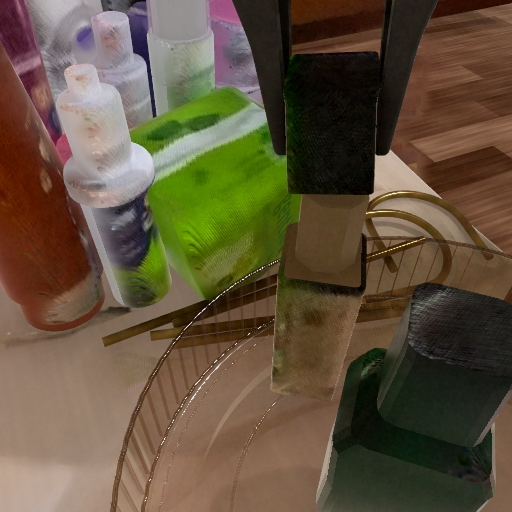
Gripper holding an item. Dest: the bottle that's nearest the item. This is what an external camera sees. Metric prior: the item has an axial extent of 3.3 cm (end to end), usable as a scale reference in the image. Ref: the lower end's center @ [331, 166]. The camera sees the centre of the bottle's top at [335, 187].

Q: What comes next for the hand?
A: Tilt the item's tail end 7° right, pivoting on its lower end. Move the item 2.5 mm right and 6.7 mm closer to the camera. Then guide it straight on.

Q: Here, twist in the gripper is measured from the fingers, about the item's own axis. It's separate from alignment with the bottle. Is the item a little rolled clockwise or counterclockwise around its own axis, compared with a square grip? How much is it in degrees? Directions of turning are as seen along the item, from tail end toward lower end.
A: 0°

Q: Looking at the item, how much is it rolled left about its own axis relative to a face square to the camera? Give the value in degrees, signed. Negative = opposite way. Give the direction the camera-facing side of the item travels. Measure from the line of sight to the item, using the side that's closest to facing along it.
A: 2

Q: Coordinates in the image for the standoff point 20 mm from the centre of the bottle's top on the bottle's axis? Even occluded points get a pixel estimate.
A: [344, 134]

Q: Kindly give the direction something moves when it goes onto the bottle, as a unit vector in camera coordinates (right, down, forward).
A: [-0.03, 0.71, 0.70]

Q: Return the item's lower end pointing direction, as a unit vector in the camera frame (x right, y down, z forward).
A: [0.10, 0.71, 0.70]

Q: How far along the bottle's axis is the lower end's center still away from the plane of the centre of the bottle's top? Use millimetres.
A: 3.7 mm

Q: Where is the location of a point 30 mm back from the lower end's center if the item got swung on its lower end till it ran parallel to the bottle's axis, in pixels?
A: [345, 81]

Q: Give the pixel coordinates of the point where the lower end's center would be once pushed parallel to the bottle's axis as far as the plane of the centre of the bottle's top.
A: [330, 175]
